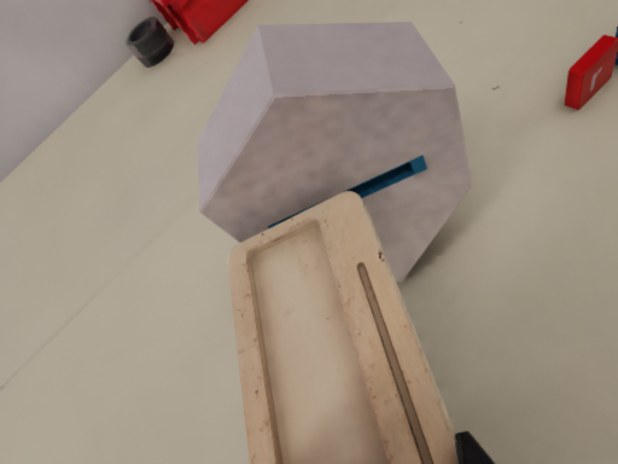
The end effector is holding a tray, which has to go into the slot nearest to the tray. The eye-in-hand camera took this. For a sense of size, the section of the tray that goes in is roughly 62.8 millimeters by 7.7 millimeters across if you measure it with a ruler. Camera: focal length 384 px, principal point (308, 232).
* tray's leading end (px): (291, 223)
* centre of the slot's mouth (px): (344, 198)
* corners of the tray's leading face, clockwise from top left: (230, 247), (349, 188), (356, 197), (240, 254)
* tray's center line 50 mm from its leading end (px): (318, 336)
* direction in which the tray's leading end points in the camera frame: [-0.21, -0.80, 0.56]
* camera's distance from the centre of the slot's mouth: 17.2 cm

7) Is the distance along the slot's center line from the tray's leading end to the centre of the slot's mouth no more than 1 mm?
no
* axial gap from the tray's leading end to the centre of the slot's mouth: 9.5 mm
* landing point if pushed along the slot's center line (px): (288, 206)
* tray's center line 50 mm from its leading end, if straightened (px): (314, 336)

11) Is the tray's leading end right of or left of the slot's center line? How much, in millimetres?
left, 24.8 mm

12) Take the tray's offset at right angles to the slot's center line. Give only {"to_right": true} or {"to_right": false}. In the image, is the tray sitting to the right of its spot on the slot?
{"to_right": false}

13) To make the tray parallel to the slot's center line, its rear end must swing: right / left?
left

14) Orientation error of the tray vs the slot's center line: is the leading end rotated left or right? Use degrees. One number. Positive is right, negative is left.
-2

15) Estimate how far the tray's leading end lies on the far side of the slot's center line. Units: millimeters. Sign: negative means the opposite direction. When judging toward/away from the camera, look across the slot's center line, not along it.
-5.1

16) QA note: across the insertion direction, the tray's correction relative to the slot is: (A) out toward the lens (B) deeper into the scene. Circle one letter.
B

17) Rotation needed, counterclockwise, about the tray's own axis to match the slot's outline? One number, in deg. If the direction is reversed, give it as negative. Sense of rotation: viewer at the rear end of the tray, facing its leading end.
-1
